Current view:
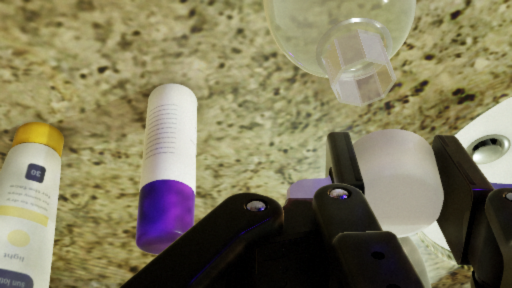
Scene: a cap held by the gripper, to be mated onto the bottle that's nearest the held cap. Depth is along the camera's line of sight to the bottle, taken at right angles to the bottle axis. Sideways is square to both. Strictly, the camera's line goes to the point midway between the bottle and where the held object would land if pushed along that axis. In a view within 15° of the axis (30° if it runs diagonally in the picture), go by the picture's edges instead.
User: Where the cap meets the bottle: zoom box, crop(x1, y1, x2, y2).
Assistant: crop(250, 0, 510, 260)
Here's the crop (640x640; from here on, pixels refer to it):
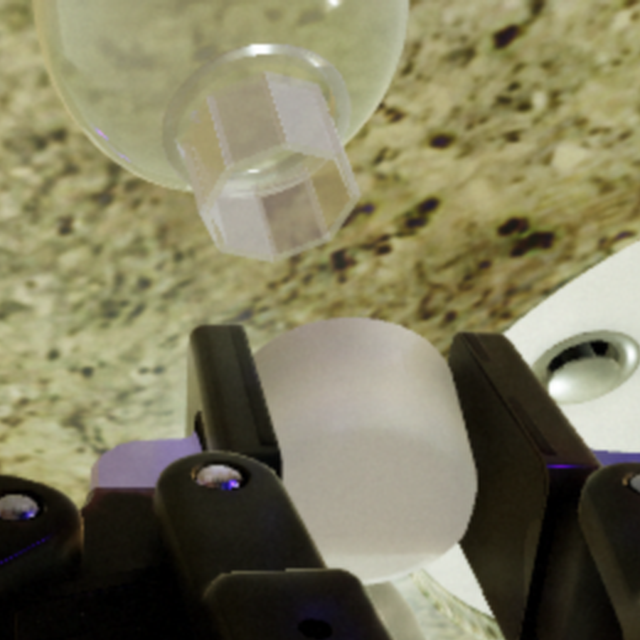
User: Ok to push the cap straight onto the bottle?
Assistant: Not yet. Swing the cap's back end 5 degrees to the right and 11 degrees away from the viewer, pivoting on its leading end. Move the cap 3.2 mm toward the viewer. Then slide it straight on.
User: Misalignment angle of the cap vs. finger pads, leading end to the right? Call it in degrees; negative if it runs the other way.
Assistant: 1
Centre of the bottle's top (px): (280, 205)
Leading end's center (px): (339, 403)
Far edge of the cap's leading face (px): (361, 480)
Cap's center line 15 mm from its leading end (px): (354, 489)
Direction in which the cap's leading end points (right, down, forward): [0.06, -0.64, 0.77]
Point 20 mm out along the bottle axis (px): (312, 307)
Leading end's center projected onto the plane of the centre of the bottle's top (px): (282, 221)
